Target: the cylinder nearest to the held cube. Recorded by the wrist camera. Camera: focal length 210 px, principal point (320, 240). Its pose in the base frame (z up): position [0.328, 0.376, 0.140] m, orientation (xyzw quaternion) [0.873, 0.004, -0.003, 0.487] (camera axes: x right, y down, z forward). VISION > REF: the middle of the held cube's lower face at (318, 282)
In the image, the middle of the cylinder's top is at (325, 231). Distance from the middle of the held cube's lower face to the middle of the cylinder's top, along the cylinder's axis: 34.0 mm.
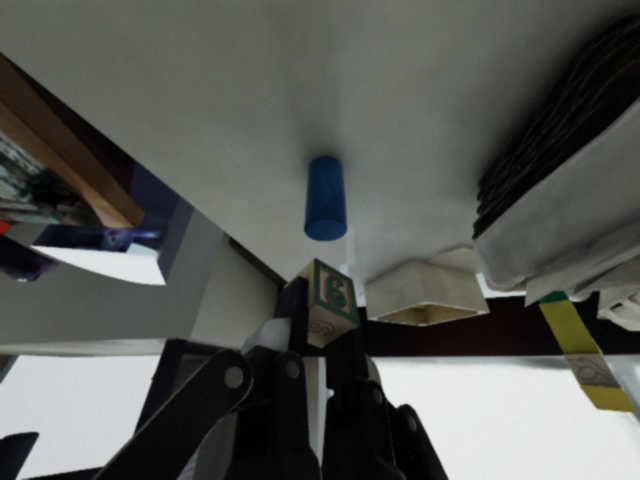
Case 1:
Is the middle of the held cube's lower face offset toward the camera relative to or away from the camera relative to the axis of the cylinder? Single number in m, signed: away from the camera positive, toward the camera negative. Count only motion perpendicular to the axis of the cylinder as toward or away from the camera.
0.0053
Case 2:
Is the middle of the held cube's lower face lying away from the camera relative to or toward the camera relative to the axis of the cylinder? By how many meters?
Away, 0.0053 m
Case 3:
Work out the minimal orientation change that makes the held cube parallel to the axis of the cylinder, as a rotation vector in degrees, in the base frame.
[21, -1, 0]
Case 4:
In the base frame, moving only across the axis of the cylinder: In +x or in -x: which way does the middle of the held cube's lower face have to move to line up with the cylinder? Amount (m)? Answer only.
+x, 0.0046 m
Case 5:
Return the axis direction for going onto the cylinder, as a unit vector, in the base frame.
[0.00, 0.00, -1.00]
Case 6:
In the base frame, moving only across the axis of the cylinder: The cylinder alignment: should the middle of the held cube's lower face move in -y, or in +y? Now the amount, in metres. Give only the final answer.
+y, 0.0054 m
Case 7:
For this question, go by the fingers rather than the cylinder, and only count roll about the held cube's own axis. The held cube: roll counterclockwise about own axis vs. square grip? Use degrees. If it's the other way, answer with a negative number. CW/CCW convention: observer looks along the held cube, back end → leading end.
-1
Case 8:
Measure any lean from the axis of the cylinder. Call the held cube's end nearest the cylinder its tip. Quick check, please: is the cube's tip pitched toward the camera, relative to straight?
No
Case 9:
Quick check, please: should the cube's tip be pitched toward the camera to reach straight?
Yes
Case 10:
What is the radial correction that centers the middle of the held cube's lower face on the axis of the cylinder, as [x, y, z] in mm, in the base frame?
[4.6, 5.4, 0.0]
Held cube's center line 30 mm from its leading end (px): (318, 328)
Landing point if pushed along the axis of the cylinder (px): (318, 235)
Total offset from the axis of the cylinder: 0.0071 m
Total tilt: 21°
